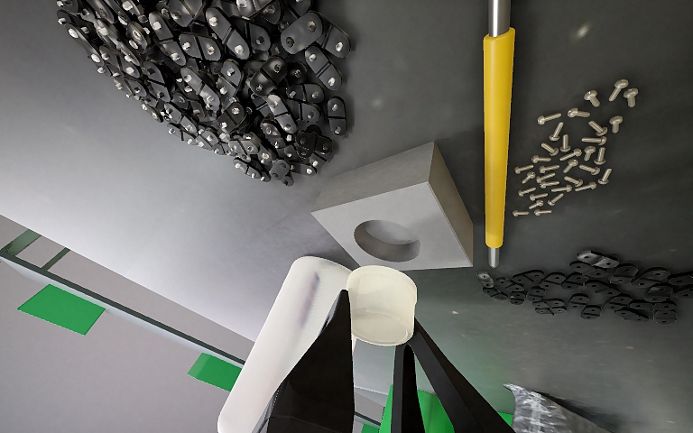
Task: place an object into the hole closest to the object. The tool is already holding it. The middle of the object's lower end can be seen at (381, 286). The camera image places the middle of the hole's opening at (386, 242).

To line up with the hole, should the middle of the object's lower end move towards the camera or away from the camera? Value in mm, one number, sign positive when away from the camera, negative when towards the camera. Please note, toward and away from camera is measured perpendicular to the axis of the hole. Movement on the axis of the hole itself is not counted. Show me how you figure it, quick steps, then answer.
Leading end at (381, 286), hole at (386, 242)
Gap along the axis ≈ 29.1 mm
Pushed straight in, it lands at (391, 245)
Its miss has a component of 1.9 px away from the camera
Scale that way ≈ 0.88 px/mm
Offset = 1.9 / 0.88 = 2.2 mm
So: -2.2

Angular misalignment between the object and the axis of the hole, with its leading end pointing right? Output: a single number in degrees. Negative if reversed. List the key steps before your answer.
Leading end at (381, 286)
20 mm back along its center line: (378, 319)
If it were straight, that would be at (373, 320)
The difference has a component of 4.1 px right
At about 1.95 px/mm, that's 4.1 / 1.95 = 2.1 mm
Its back end leans asin(2.1 / 20) = 6° that way, so its leading end points left
So: -6

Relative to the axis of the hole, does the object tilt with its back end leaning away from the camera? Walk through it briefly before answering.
Leading end at (381, 286)
20 mm back along its center line: (378, 319)
If it were straight, that would be at (373, 320)
The difference has a component of 1.9 px towards the camera
At about 0.64 px/mm, that's 1.9 / 0.64 = 3.0 mm
Its back end leans asin(3.0 / 20) = 9° that way, so its leading end points away from the camera
So: No
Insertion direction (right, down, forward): [0.30, -0.74, 0.61]
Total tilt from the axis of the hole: 11°
